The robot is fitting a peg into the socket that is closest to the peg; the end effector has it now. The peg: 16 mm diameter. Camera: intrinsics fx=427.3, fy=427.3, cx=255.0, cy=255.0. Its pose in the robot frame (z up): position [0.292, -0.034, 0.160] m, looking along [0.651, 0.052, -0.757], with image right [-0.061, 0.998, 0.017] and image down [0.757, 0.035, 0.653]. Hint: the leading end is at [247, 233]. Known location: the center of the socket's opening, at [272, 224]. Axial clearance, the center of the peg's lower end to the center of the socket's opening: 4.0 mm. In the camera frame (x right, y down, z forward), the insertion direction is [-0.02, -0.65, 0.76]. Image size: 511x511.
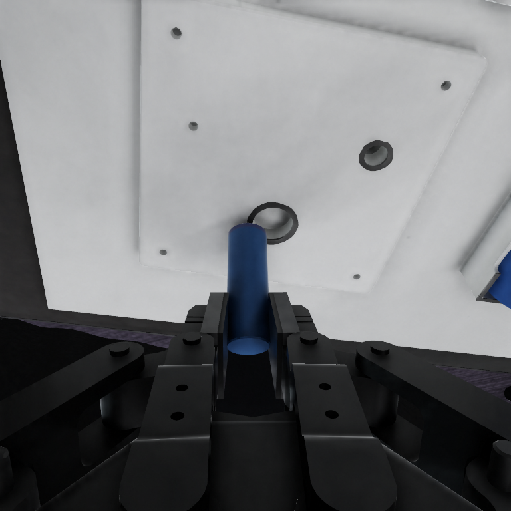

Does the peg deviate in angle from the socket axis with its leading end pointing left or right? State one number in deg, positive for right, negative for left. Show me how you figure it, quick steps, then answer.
Leading end at [247, 233]
30 mm back along its center line: [248, 297]
If it were straight, that would be at [247, 284]
The difference has a component of 0.6 px left
At about 2.69 px/mm, that's 0.6 / 2.69 = 0.2 mm
Its back end leans asin(0.2 / 30) = 0° that way
=> 0
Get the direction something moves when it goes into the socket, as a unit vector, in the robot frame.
[0.00, 0.00, -1.00]
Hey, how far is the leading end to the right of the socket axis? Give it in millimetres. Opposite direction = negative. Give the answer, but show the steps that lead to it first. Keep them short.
Leading end at [247, 233], socket at [272, 224]
Gap along the axis ≈ 4.0 mm
Pushed straight in, it lands at [247, 228]
Its miss has a component of 25.5 px left
Scale that way ≈ 2.36 px/mm
Offset = 25.5 / 2.36 = 10.8 mm
=> -10.8
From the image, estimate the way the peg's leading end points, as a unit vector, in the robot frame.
[-0.26, -0.02, -0.97]
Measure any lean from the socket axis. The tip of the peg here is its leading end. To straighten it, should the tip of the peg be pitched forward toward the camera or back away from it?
The tip should be pitched back away from the camera.
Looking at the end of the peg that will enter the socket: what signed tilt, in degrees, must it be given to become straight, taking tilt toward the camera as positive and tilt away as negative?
-15°
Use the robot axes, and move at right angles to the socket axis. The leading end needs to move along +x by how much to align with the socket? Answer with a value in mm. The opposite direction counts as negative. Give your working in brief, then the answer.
Move right ≈ 10.8 mm, along [-0.10, 0.99, 0.00]
Move to the far side ≈ -1.4 mm, along [0.99, 0.10, 0.00]
x: 10.8 × -0.1 + -1.4 × 0.99 = -2.5 mm
=> -2.5
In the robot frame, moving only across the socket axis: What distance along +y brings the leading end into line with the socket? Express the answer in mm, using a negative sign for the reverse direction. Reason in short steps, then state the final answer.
Move right ≈ 10.8 mm, along [-0.10, 0.99, 0.00]
Move to the far side ≈ -1.4 mm, along [0.99, 0.10, 0.00]
y: 10.8 × 0.99 + -1.4 × 0.1 = 10.6 mm
=> 10.6
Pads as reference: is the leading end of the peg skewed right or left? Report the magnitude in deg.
0°
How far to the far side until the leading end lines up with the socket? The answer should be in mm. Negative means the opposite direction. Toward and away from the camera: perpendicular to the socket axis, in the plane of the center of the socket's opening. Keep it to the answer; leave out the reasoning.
-1.4
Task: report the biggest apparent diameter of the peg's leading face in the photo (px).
38 px
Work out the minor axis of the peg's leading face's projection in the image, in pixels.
23 px
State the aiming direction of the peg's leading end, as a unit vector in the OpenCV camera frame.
[-0.02, -0.83, 0.56]
